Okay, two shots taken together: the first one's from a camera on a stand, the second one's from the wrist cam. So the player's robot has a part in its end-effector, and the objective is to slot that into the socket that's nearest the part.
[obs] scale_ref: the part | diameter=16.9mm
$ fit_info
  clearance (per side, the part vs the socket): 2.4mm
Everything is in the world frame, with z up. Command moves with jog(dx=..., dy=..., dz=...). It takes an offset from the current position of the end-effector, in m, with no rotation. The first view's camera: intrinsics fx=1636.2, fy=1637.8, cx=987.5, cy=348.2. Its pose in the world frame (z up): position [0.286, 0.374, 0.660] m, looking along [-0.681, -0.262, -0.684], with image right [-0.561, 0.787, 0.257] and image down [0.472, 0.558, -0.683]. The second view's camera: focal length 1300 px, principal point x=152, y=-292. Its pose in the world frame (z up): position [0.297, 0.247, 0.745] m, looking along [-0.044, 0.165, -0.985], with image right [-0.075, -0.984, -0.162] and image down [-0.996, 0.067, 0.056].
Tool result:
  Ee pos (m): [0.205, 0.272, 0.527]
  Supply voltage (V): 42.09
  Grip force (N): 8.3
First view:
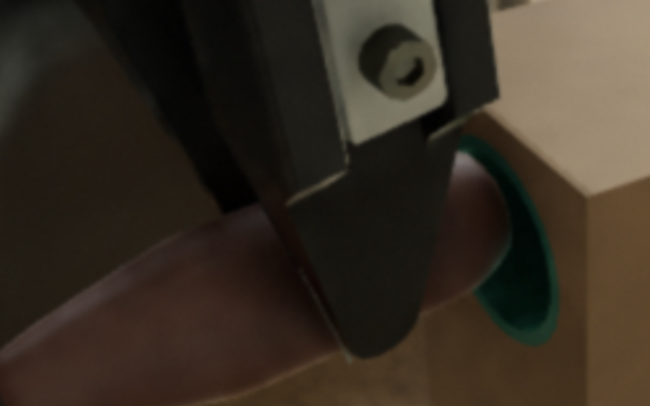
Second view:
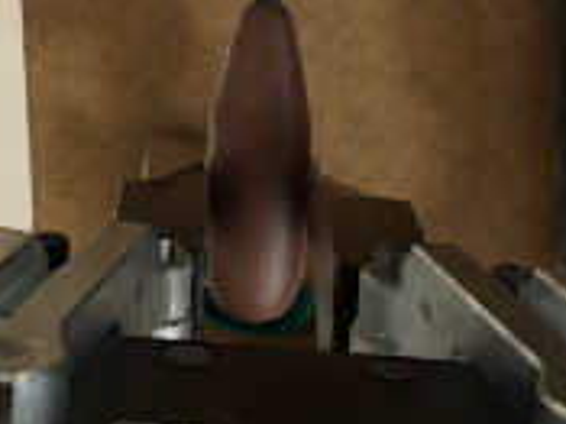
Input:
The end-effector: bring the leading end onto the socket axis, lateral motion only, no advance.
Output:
jog(dx=0.000, dy=0.001, dz=-0.006)
